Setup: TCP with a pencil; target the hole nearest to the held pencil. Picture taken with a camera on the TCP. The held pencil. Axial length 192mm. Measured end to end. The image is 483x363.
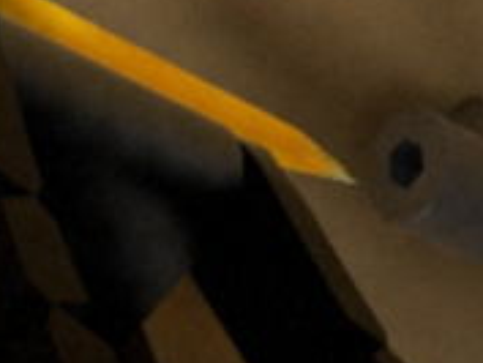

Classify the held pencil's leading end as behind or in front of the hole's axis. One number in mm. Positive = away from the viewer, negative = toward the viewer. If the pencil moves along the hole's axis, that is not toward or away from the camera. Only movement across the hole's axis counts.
-1.6

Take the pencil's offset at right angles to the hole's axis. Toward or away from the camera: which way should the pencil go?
Away from the camera

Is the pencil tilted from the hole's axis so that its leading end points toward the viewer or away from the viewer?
away
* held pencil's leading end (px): (357, 182)
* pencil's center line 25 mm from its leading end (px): (262, 134)
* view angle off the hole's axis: 50°
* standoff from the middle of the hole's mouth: 9.8 mm
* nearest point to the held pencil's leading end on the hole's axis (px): (367, 143)
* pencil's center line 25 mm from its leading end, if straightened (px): (252, 129)
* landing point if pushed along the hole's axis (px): (397, 202)
